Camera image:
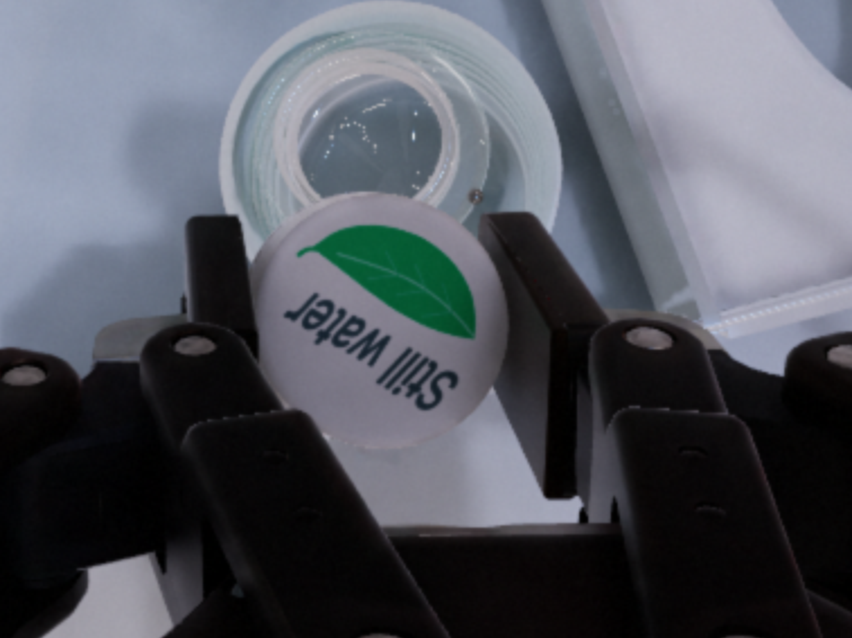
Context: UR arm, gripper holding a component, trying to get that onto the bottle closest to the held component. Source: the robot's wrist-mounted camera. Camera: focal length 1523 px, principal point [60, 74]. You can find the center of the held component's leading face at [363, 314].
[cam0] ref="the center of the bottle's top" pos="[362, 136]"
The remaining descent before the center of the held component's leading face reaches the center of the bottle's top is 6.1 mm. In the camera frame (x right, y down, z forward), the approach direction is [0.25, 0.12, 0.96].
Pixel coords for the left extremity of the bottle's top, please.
[271, 138]
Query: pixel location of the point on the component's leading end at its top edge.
[360, 192]
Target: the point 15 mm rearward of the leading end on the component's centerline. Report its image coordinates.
[382, 320]
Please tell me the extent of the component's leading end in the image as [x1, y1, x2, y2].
[241, 192, 486, 438]
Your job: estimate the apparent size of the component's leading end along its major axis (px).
249 px
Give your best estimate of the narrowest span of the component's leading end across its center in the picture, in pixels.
241 px
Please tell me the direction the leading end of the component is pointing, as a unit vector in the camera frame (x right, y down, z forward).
[0.04, 0.11, 0.99]
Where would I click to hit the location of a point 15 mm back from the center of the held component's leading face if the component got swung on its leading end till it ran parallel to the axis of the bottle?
[356, 318]
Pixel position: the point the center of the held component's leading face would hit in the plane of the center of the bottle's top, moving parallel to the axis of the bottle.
[366, 313]
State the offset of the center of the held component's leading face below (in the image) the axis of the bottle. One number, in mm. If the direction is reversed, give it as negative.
24
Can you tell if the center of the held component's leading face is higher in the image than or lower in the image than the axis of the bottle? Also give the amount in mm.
lower, 24 mm
